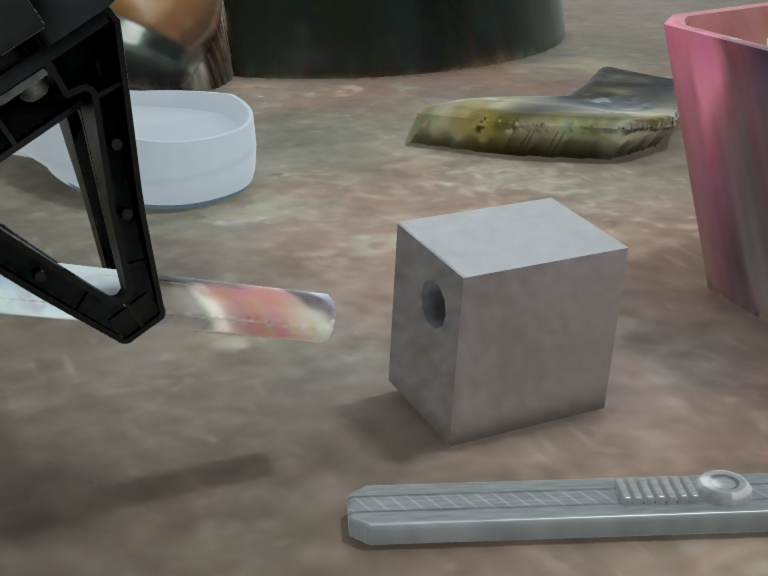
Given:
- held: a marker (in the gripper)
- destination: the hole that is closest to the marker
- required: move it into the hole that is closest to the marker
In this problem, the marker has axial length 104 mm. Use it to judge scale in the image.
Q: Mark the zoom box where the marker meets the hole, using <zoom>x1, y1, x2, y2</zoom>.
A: <zoom>80, 80, 530, 530</zoom>
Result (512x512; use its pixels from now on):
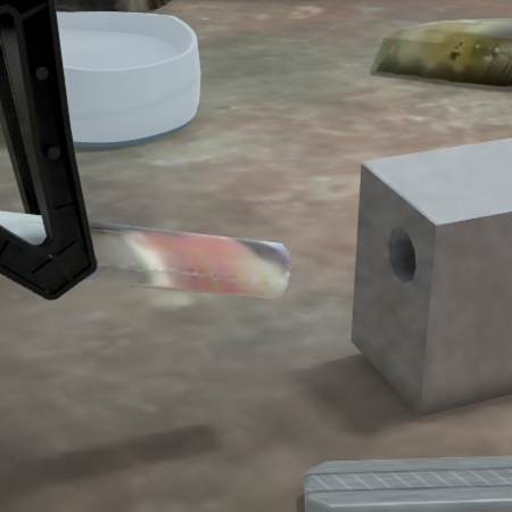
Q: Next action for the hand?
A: Tilt the marker's tail end 15 degrees toward the bottom of the picture and 5 degrees to the far side, pivoting on its leading end. Shift the marker 1.8 mm toward the bottom of the picture. Then push it straight in.
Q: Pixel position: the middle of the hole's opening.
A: (401, 255)
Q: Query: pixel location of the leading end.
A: (277, 271)
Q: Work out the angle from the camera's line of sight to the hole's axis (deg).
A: 63
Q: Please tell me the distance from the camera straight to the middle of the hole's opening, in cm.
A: 36.1 cm
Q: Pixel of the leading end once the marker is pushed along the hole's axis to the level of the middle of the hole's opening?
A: (400, 248)
